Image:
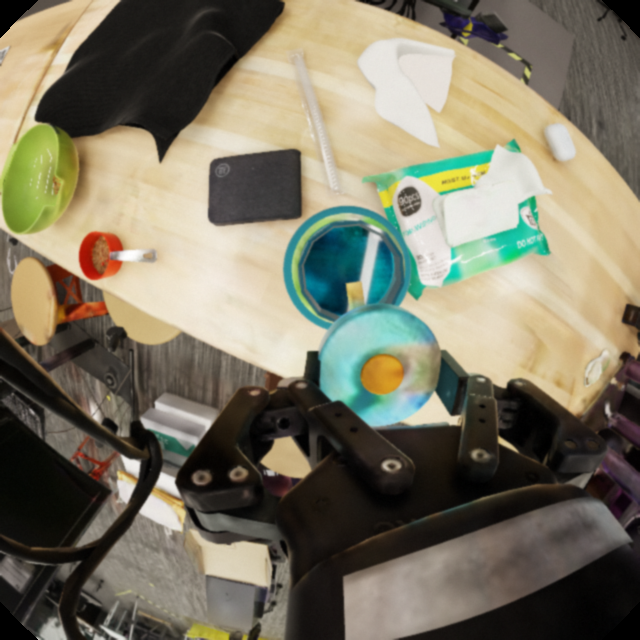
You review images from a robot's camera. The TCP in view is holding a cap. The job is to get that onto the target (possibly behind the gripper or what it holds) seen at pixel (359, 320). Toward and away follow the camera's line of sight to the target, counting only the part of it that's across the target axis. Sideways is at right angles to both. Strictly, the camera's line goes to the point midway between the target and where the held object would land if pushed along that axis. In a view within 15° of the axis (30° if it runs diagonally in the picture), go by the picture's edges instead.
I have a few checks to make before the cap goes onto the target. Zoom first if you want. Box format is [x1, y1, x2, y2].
[250, 220, 460, 430]
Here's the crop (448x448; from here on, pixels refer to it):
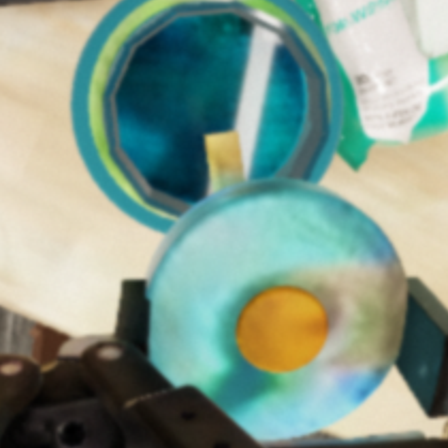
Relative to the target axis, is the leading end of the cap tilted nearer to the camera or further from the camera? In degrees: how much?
further, 0.5°
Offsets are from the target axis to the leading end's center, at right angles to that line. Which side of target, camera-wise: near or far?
Far.
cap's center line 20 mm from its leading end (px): (284, 332)
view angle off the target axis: 14.8°
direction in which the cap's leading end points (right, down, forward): [0.01, -0.21, 0.98]
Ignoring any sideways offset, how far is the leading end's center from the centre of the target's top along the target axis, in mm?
Unclear when looking along the axis: about 0 to 13 mm. A side view would settle it.
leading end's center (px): (270, 303)
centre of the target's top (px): (233, 215)
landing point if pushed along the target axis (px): (266, 295)
